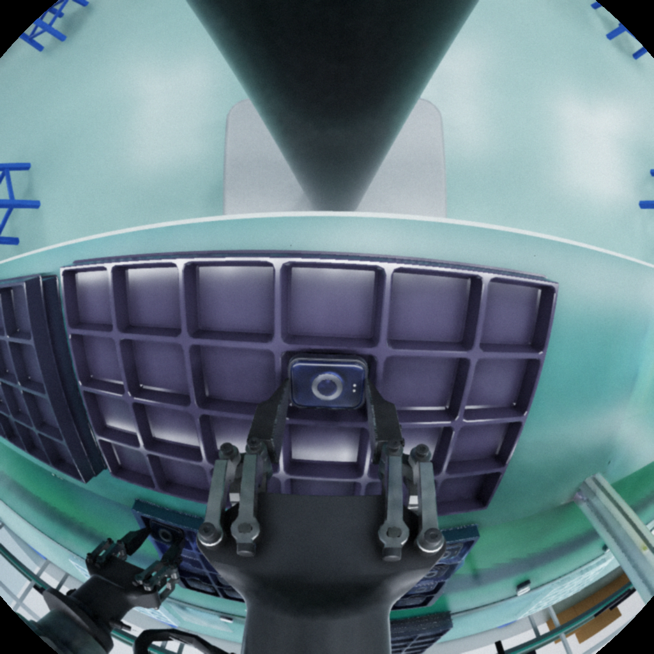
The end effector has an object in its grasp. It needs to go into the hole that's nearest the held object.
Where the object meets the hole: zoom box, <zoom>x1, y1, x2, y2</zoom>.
<zoom>210, 290, 400, 480</zoom>
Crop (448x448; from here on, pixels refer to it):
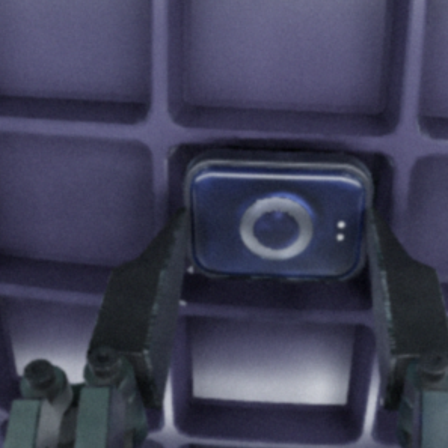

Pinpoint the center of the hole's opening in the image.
(277, 234)

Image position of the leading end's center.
(277, 211)

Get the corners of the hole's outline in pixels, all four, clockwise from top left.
(165, 141), (398, 153), (379, 314), (168, 303)

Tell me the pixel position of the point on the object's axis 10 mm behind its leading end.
(276, 229)

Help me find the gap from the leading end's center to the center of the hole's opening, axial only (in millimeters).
9

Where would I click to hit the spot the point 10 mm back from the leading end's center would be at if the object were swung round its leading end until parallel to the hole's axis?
(276, 227)

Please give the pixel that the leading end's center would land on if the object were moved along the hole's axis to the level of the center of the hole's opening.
(278, 197)

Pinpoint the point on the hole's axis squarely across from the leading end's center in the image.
(276, 249)

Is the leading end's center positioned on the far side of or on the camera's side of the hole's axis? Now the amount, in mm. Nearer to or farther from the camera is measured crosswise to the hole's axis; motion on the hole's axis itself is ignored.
12 mm to the camera's side

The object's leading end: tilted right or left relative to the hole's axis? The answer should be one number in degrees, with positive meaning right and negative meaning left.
0

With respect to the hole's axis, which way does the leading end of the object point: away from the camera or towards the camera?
towards

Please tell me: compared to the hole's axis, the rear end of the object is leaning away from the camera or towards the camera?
away

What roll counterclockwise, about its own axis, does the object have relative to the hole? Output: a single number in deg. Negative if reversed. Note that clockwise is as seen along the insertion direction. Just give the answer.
1
